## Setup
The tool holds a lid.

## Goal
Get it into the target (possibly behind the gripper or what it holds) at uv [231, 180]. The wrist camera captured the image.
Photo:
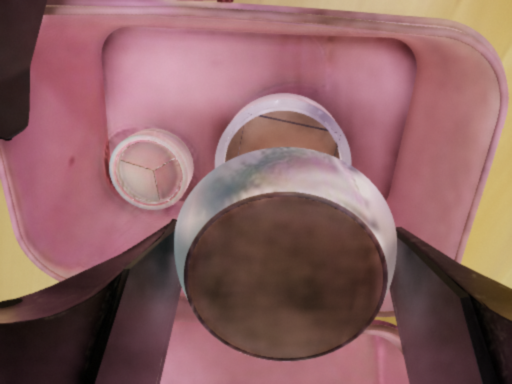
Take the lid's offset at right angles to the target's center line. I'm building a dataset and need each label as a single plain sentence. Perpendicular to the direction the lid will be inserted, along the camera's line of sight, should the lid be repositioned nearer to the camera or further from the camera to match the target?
It should be repositioned nearer to the camera.
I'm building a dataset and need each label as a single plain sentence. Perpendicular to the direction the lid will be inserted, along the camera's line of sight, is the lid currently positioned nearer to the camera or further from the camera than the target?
It is positioned further from the camera.
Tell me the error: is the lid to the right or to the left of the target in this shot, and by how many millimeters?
To the right, 23 millimeters
